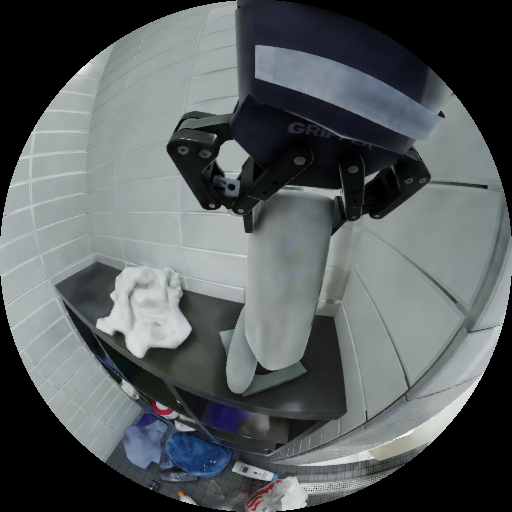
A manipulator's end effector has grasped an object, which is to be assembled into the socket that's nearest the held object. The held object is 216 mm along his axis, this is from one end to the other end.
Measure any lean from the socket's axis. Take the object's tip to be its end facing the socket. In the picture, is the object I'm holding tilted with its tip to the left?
No

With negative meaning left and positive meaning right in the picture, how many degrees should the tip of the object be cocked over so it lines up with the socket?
-1.6°

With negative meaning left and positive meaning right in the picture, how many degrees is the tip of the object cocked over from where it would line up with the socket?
1.6°

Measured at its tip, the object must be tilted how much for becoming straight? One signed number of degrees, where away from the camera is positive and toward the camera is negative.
+3.7°

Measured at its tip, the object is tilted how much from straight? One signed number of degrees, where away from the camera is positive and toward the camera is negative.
-3.7°

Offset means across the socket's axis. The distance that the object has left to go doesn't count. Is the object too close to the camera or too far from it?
Too close

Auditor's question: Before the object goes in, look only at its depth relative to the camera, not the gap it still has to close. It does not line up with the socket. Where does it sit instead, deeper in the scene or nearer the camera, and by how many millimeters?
Nearer the camera, 17.9 mm

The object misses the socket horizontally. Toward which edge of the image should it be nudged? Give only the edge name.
left

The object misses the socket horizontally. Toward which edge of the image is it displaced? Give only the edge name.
right
